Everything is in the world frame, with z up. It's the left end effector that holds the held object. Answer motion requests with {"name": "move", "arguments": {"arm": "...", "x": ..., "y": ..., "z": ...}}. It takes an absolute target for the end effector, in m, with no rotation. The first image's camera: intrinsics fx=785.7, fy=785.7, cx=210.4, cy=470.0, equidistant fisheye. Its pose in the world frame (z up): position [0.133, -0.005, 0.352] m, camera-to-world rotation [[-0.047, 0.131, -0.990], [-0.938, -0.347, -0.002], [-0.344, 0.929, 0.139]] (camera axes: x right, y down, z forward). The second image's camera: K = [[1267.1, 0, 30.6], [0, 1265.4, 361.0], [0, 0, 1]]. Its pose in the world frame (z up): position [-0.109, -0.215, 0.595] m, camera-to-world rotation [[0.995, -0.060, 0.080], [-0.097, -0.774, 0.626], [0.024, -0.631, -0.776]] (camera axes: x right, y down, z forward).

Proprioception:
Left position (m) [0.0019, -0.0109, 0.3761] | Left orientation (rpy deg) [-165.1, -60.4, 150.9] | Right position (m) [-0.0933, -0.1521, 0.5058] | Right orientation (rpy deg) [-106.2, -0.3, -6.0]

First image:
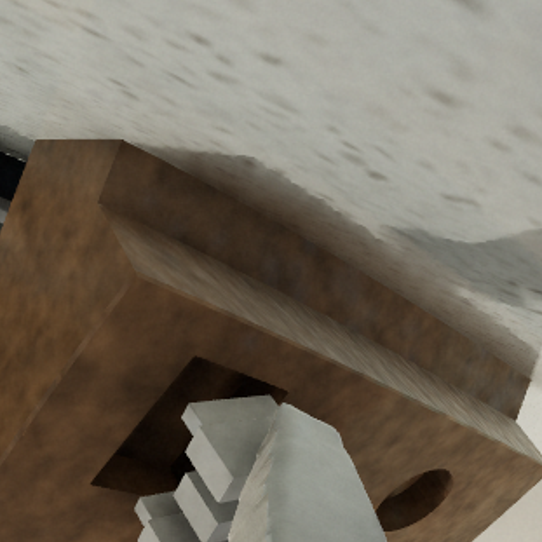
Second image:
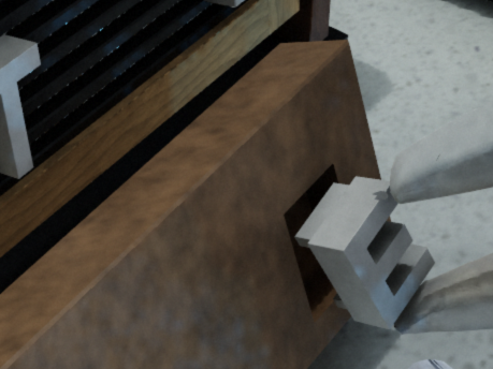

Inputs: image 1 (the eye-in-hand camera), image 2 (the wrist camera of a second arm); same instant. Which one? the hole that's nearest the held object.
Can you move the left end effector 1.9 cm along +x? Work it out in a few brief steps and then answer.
Now at [0.0019, -0.0109, 0.3761]
Move by [0.0190, 0.0000, 0.0000]
x: 0.0019 + 0.0190 = 0.0209
y: -0.0109 + 0.0000 = -0.0109
z: 0.3761 + 0.0000 = 0.3761
Answer: {"name": "move", "arguments": {"arm": "left", "x": 0.0209, "y": -0.0109, "z": 0.3761}}
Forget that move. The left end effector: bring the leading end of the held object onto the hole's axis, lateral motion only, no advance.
{"name": "move", "arguments": {"arm": "left", "x": 0.0023, "y": -0.0104, "z": 0.3761}}
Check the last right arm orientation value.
[-106.2, -0.3, -6.0]
